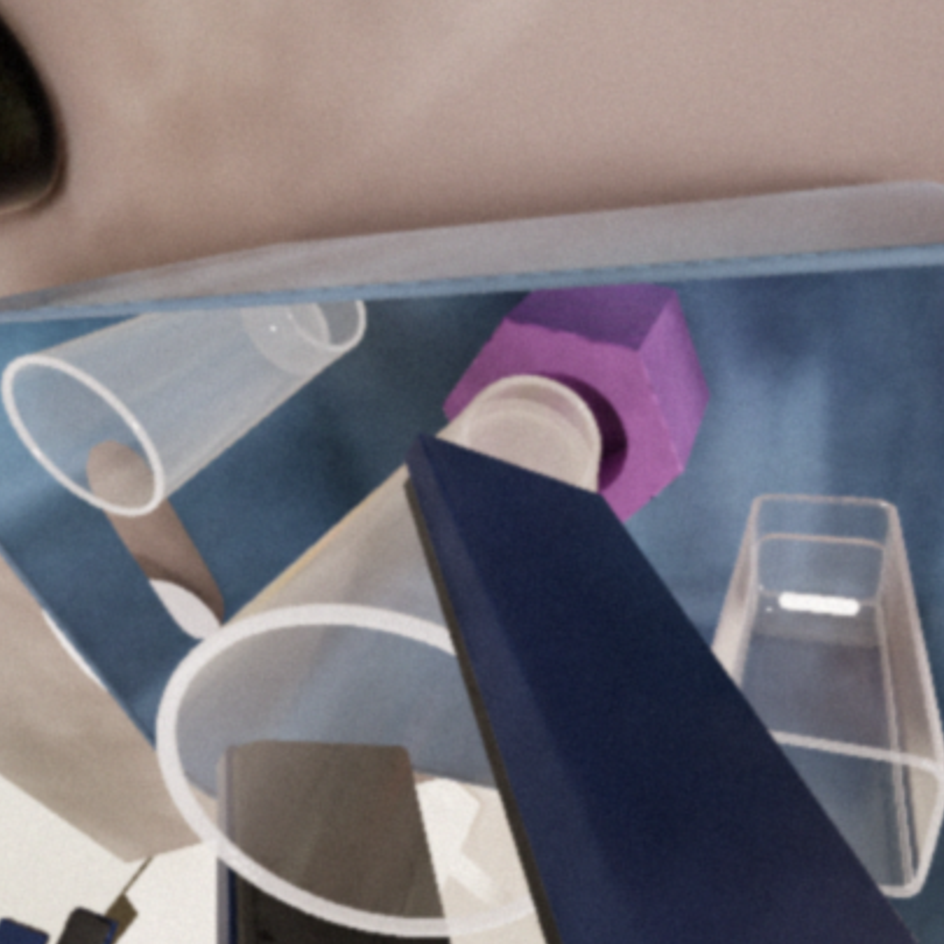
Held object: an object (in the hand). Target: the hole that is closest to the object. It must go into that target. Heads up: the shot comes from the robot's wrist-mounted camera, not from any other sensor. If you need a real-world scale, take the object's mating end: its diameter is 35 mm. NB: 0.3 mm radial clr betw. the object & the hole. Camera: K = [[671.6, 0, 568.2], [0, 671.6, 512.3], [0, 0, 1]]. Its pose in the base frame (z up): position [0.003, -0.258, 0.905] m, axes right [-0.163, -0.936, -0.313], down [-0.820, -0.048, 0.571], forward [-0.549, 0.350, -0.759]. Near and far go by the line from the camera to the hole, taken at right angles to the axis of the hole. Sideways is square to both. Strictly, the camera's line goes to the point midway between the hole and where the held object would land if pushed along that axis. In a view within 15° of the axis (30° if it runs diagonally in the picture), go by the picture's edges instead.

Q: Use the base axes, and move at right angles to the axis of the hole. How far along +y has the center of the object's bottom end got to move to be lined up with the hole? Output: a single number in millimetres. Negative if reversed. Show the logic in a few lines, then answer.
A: Move right ≈ 4.8 mm, along [-0.65, -0.76, 0.00]
Move to the far side ≈ -0.9 mm, along [-0.76, 0.65, 0.00]
y: 4.8 × -0.76 + -0.9 × 0.65 = -4.2 mm
=> -4.2

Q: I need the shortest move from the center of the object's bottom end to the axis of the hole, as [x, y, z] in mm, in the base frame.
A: [-2.4, -4.2, 0.0]

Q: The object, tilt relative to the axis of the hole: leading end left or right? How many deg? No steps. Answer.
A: left, 5°

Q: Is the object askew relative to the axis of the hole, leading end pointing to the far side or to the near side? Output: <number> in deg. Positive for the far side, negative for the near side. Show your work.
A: Leading end at (530, 443)
50 mm back along its center line: (485, 541)
If it were straight, that would be at (433, 577)
The difference has a component of 49.8 px to the near side
At about 3.7 px/mm, that's 49.8 / 3.7 = 13.5 mm
Its rear end leans asin(13.5 / 50) = 16° that way, so its leading end points to the far side
=> 16

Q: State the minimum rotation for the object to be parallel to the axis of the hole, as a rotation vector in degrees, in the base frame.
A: [-14, -9, 0]
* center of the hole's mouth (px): (557, 438)
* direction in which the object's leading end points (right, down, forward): [0.11, -0.43, 0.89]
